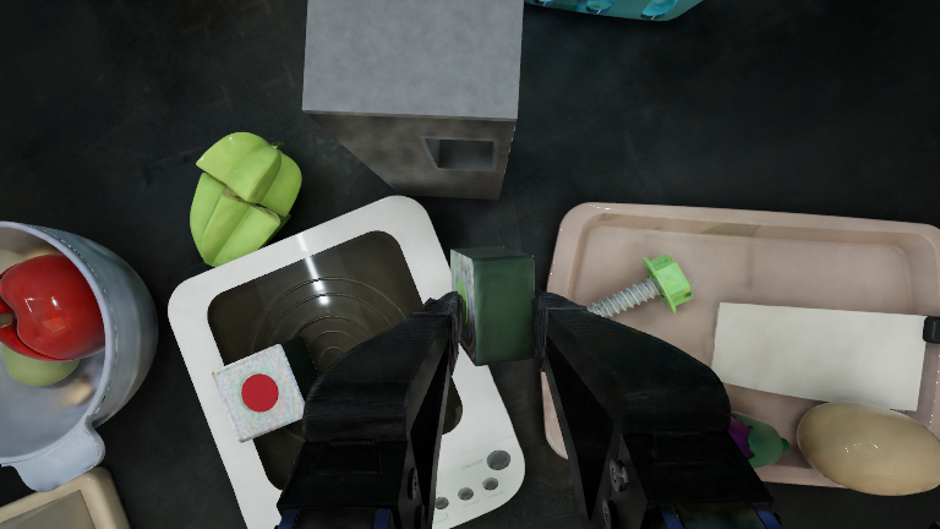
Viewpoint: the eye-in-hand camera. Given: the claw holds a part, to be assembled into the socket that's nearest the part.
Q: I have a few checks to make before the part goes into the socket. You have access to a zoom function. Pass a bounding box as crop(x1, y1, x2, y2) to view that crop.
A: crop(350, 90, 670, 410)
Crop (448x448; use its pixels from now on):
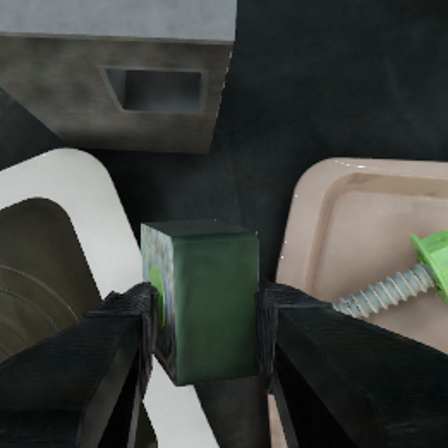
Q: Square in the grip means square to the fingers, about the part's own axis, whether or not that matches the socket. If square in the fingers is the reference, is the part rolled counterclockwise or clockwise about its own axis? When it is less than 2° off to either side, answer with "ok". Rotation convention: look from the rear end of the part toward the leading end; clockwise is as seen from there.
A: Clockwise
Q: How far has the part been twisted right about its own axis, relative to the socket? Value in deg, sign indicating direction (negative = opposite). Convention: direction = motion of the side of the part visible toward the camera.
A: 16.5
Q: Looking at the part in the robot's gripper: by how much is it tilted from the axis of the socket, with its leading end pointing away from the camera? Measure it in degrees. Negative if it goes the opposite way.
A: -8.6
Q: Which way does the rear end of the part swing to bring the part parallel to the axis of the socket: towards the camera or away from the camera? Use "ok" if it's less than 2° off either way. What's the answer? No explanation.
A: Towards
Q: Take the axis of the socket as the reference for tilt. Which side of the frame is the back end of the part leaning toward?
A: Right
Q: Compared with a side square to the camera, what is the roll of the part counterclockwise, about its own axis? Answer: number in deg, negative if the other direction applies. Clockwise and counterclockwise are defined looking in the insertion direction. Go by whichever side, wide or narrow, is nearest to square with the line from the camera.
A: -16.9
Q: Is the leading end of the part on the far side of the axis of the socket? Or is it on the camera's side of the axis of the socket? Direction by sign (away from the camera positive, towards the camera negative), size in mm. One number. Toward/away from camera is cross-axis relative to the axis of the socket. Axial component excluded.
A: -0.2
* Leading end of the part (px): (193, 226)
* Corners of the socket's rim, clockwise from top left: (103, 68), (203, 72), (199, 113), (122, 110)
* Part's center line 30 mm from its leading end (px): (196, 333)
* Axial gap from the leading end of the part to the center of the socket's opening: 35.4 mm
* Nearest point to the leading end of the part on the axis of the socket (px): (150, 224)
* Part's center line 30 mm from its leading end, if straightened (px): (187, 337)
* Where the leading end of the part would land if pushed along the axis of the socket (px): (200, 95)
